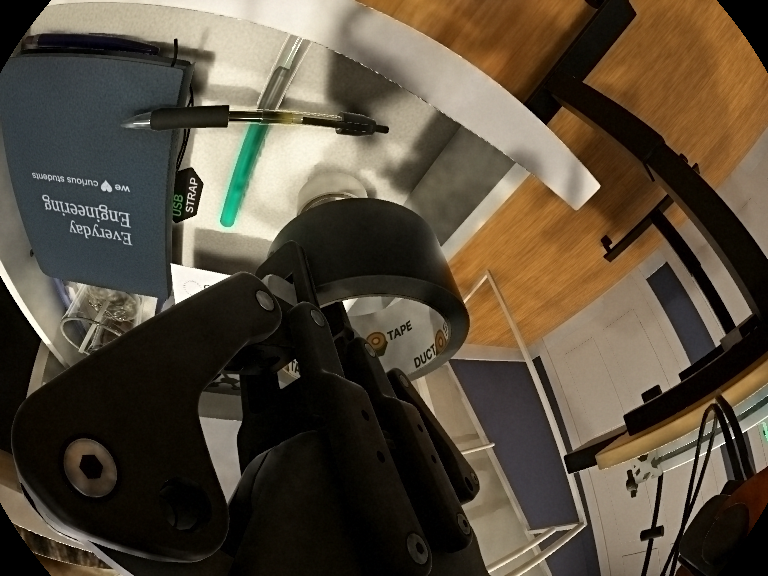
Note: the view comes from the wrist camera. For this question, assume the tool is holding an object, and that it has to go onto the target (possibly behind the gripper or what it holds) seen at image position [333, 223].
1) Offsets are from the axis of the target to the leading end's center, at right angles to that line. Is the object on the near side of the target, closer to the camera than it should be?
No
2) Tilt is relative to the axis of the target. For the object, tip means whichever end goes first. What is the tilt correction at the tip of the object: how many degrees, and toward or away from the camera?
4° toward the camera
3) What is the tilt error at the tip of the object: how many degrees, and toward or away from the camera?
4° away from the camera
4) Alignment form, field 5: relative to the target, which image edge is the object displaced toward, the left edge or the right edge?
Right edge
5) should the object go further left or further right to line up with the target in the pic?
further left
